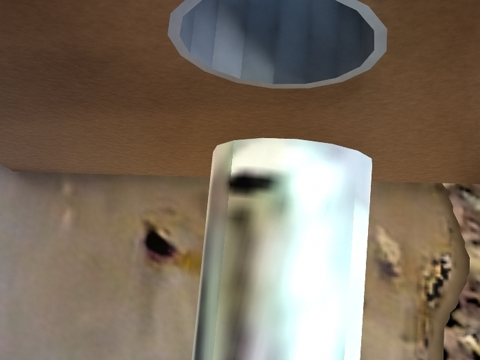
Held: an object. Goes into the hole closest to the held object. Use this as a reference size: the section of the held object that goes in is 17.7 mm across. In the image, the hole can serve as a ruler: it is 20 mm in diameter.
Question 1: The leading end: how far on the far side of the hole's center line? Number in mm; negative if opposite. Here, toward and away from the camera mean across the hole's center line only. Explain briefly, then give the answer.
Leading end at (292, 158), hole at (276, 42)
Gap along the axis ≈ 9.9 mm
Pushed straight in, it lands at (297, 78)
Its miss has a component of 33.9 px further from the camera
Scale that way ≈ 4.16 px/mm
Offset = 33.9 / 4.16 = 8.1 mm
So: 8.1
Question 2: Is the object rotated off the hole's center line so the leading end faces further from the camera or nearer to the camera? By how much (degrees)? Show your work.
If it were straight, the object would be seen about 72° from end-on
It's seen about 77° from end-on
Its back end leans 77 - 72 = 5° further from the camera, so its leading end points nearer to the camera
So: 5° nearer
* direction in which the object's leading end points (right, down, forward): [0.09, -0.98, 0.15]
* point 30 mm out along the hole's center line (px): (251, 336)
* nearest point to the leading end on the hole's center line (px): (268, 131)
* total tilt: 5°
